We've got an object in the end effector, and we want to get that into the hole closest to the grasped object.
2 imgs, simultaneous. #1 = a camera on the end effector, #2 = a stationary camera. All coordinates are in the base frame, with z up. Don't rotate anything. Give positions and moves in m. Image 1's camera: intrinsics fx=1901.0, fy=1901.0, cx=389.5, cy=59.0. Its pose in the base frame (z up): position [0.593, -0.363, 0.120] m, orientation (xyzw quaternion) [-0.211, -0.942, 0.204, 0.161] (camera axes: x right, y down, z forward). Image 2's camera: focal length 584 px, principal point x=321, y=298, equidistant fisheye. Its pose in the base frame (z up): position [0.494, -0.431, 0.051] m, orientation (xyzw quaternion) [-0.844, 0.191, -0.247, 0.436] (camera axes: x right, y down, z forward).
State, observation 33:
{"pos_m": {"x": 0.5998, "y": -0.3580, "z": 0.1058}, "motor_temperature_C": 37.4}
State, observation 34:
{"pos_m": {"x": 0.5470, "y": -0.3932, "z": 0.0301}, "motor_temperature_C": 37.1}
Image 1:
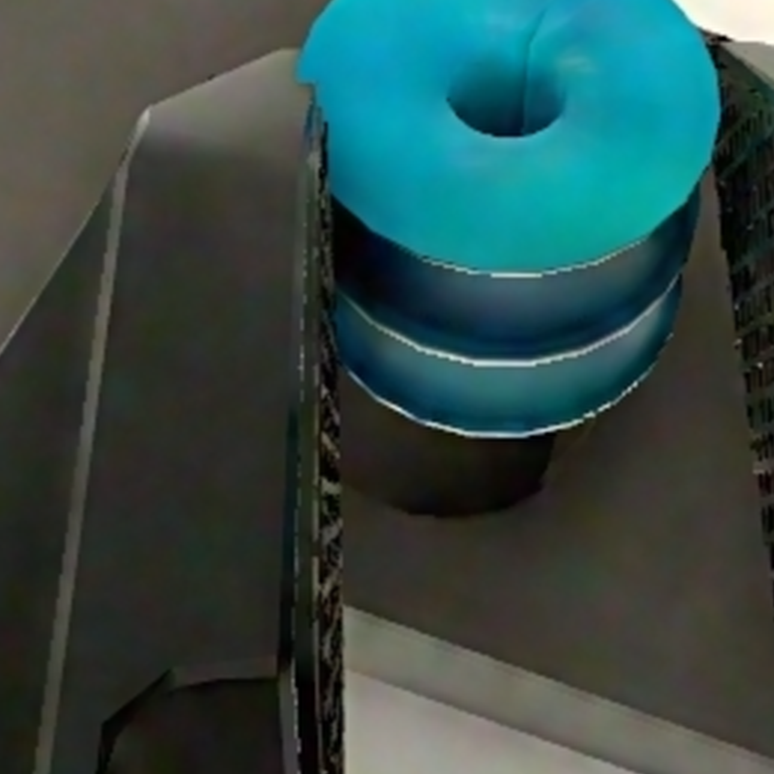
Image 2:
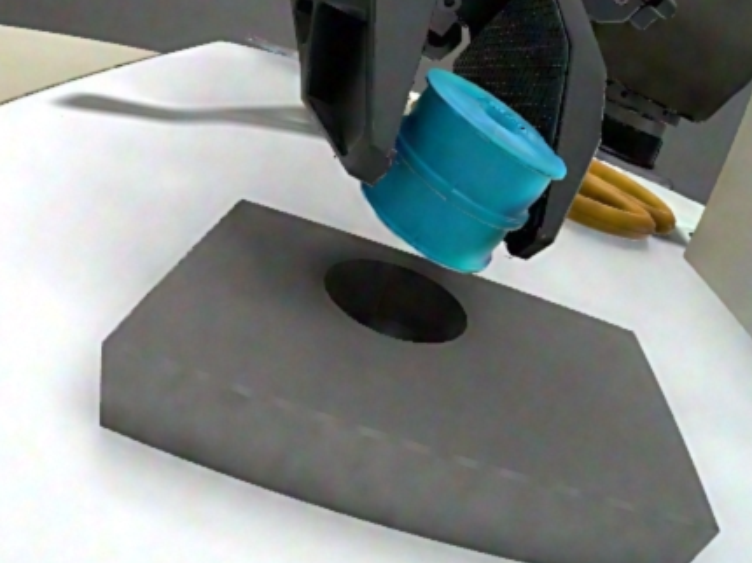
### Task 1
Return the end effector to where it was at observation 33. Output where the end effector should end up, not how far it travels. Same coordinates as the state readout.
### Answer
{"x": 0.5998, "y": -0.3580, "z": 0.1058}

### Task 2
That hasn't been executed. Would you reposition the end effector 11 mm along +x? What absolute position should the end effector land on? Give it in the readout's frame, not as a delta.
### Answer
{"x": 0.5580, "y": -0.3932, "z": 0.0301}

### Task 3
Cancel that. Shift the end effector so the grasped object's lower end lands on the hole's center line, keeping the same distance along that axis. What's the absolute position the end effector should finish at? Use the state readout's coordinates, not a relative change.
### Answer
{"x": 0.5470, "y": -0.3932, "z": 0.0301}
